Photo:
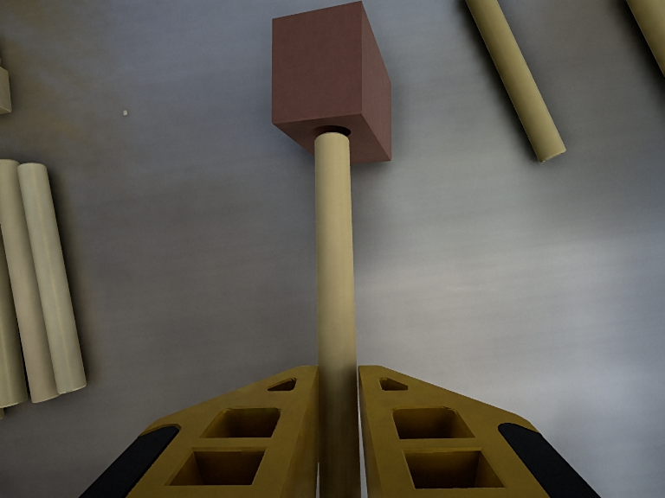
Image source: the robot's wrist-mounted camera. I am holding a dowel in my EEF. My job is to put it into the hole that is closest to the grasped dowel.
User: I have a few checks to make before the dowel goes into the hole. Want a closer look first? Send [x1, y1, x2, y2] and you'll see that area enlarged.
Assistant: [210, 40, 460, 290]
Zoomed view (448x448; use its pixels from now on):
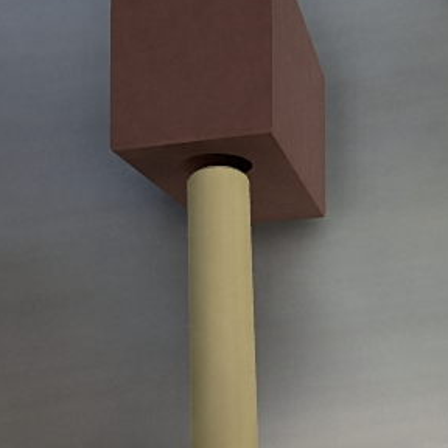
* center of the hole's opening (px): [216, 166]
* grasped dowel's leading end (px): [217, 179]
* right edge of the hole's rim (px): [252, 166]
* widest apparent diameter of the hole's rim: 72 px
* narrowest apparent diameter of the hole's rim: 24 px
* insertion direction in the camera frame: [0.00, -1.00, 0.05]
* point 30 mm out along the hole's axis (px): [216, 352]
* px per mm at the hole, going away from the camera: 2.1
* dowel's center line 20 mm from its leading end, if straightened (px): [218, 313]
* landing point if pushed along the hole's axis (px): [217, 146]
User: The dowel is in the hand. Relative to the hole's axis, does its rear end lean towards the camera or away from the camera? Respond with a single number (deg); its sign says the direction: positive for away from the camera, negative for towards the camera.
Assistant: -10
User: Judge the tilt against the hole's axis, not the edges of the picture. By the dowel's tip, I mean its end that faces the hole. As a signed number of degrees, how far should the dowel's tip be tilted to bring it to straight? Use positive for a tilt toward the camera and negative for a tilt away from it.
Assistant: +10°
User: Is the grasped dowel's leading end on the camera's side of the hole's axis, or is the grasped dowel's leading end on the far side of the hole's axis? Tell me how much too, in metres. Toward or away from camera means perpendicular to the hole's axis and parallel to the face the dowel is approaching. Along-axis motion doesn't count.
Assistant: 0.0088 m to the camera's side
